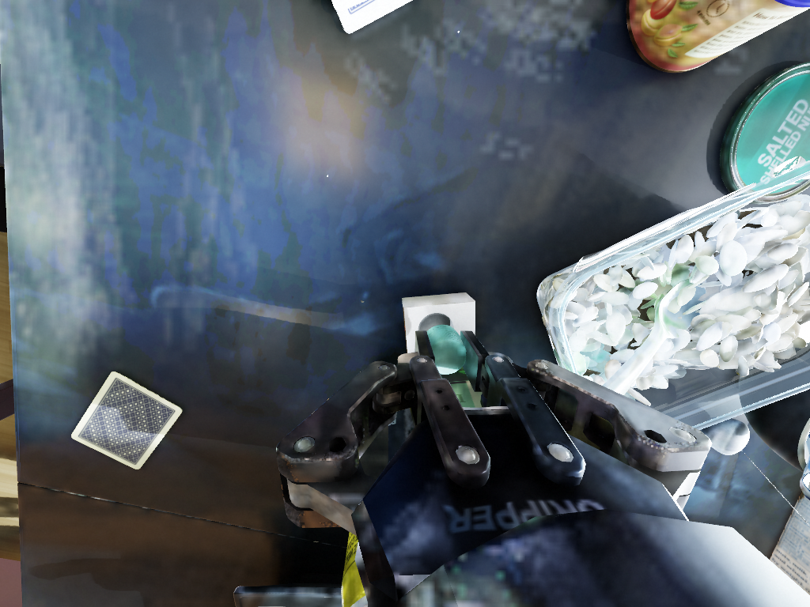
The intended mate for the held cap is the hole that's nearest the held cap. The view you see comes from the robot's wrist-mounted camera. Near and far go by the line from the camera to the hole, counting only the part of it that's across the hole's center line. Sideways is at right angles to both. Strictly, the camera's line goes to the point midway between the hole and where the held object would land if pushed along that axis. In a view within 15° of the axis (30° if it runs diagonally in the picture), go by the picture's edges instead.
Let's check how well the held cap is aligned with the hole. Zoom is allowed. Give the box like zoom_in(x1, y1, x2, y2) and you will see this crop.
zoom_in(390, 290, 490, 390)
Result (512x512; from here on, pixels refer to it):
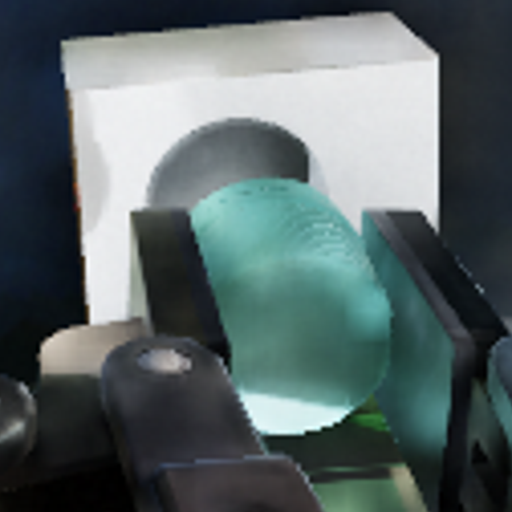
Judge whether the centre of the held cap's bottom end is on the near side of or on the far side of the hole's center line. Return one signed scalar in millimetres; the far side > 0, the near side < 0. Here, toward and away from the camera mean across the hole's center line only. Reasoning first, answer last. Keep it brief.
Leading end at (262, 261), hole at (236, 205)
Gap along the axis ≈ 16.2 mm
Pushed straight in, it lands at (242, 213)
Its miss has a component of 9.9 px to the far side
Scale that way ≈ 6.36 px/mm
Offset = 9.9 / 6.36 = 1.6 mm
Final answer: +1.6
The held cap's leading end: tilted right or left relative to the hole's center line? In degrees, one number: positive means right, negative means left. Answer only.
+2
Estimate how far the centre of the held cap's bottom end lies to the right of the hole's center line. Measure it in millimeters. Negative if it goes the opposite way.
+0.4
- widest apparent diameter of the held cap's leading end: 189 px
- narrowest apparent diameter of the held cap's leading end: 162 px
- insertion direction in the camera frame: [-0.04, -0.29, 0.96]
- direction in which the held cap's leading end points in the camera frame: [-0.04, -0.37, 0.93]
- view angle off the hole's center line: 24 degrees
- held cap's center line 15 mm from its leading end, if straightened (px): (284, 313)
